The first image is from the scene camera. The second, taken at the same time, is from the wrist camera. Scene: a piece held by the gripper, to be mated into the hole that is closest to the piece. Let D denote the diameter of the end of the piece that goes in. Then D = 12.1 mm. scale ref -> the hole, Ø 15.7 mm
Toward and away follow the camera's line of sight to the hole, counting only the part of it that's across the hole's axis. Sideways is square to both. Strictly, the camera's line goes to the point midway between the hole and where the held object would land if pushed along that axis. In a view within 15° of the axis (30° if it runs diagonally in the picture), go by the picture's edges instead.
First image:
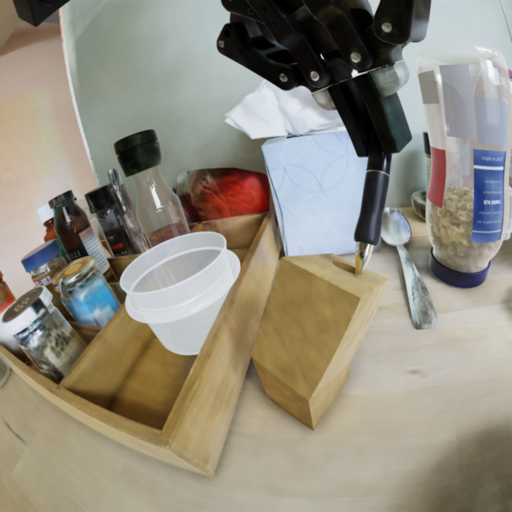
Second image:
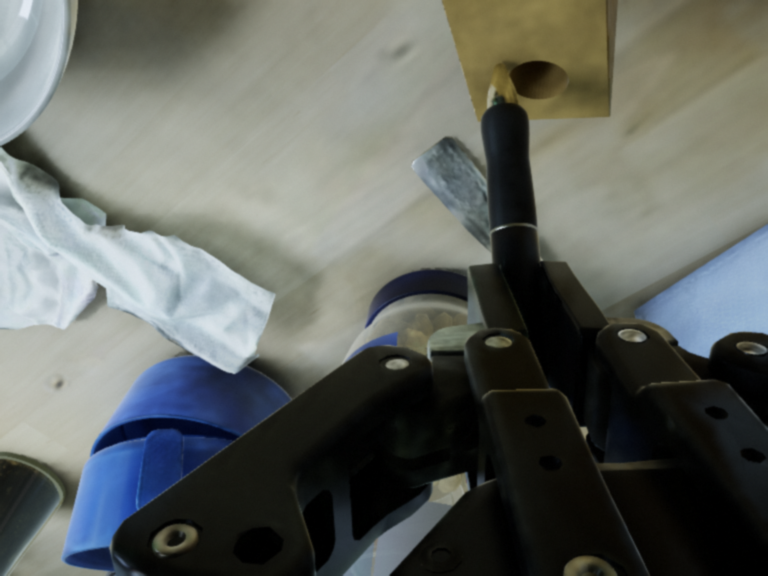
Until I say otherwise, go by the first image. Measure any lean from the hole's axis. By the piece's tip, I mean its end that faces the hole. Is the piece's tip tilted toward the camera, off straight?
Yes.

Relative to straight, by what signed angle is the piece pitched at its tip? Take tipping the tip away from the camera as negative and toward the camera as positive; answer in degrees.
+9°

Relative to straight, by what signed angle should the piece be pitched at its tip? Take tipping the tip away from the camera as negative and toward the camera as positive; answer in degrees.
-9°

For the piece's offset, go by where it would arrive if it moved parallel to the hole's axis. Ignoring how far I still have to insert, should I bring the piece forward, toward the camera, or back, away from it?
I should bring it back.

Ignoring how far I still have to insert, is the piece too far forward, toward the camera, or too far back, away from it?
It's too far forward.

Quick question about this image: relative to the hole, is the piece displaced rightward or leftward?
It's displaced rightward.

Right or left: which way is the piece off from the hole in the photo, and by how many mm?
Right, 6.1 mm

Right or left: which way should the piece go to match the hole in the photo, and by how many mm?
Left, 6.1 mm

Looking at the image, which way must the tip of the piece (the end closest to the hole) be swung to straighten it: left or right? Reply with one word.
left

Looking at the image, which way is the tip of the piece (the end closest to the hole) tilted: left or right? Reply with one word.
right

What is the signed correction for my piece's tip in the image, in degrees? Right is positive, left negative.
-7°
